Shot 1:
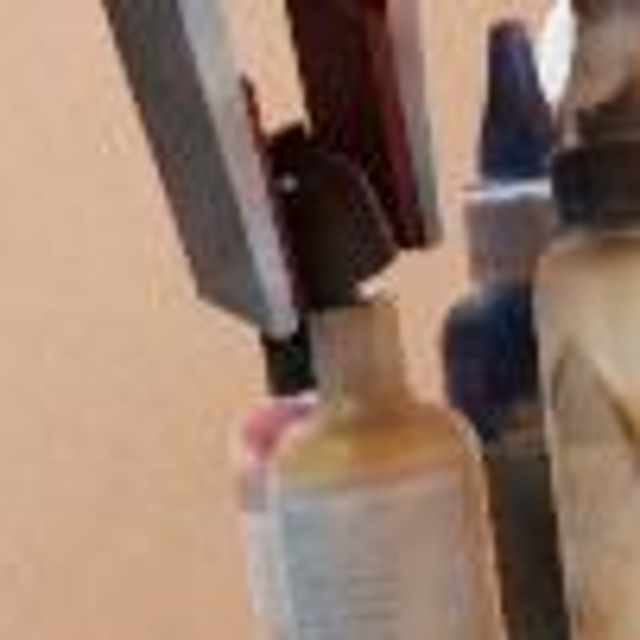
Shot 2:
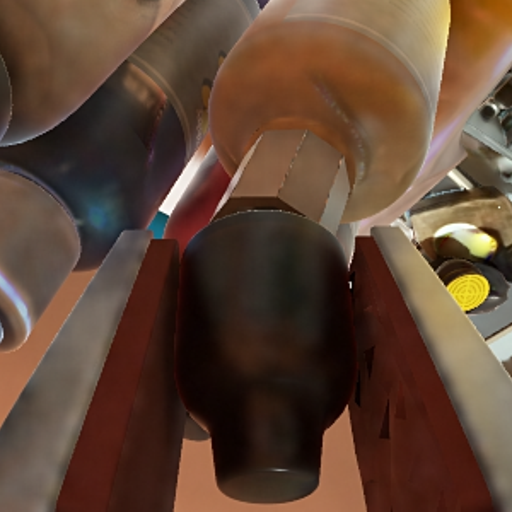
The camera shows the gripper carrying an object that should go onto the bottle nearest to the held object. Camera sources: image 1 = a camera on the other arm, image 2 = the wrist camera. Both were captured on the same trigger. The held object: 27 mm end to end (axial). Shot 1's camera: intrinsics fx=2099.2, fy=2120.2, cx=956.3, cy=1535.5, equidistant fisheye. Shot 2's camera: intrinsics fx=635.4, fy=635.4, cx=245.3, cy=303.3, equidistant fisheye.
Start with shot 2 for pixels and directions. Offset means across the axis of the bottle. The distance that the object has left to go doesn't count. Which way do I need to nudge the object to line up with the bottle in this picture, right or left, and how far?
Left, 0.8 mm
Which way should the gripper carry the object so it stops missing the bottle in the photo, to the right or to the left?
It should carry it to the left.
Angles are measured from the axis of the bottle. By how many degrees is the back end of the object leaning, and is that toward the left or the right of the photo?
18°, toward the right.
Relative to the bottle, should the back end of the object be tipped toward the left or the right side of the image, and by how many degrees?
Toward the left side, 18 degrees
